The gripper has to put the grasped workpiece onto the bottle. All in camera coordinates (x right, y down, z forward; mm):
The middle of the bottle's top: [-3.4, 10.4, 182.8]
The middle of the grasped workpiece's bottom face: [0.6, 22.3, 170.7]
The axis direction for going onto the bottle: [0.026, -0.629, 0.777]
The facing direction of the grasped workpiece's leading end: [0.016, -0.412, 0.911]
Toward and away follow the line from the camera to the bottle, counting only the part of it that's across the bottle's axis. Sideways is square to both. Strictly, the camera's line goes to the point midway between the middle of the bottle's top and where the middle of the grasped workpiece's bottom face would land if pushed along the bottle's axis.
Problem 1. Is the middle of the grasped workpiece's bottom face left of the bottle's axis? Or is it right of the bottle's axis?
right
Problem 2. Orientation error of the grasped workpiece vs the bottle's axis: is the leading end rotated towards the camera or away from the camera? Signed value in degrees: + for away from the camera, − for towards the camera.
15
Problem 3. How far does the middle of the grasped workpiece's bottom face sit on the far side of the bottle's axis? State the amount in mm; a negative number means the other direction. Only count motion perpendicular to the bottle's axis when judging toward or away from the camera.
1.5
